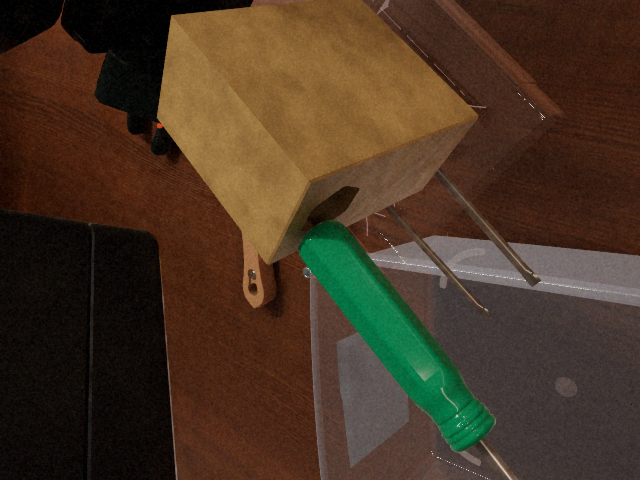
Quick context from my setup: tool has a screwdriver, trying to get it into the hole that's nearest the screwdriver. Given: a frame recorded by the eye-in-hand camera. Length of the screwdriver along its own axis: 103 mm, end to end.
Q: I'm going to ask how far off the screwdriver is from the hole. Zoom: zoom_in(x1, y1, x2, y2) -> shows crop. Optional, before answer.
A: zoom_in(250, 100, 520, 370)
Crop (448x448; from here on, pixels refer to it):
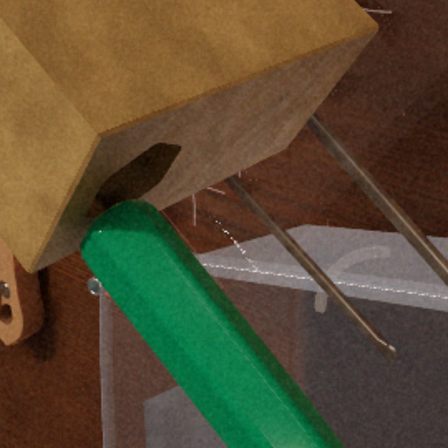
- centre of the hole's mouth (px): (133, 181)
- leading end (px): (106, 217)
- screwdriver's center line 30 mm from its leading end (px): (251, 401)
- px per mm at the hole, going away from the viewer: 2.4
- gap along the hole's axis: 1.4 mm
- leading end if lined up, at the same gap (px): (140, 189)
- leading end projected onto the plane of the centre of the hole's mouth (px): (100, 209)
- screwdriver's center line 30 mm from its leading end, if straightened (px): (253, 399)

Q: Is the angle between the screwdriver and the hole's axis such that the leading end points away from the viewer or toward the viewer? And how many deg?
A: 0 deg

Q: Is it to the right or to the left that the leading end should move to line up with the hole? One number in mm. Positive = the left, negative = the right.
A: -5.7

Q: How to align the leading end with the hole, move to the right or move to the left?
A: right

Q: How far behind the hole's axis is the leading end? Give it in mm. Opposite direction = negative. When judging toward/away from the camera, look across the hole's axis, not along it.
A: 0.1
